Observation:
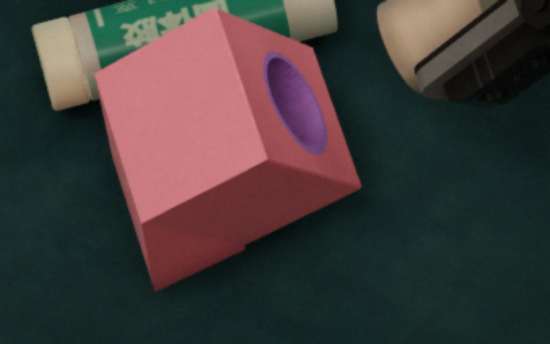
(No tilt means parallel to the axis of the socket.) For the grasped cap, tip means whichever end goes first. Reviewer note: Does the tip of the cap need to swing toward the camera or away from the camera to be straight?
The tip needs to swing 1.6° away from the camera.
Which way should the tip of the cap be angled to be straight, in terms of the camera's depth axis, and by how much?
Away from the camera, 1.6°
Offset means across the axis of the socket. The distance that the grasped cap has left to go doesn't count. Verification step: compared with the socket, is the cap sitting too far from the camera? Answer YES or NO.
YES
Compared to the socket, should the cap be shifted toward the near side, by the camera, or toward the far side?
Toward the near side, 5 mm.
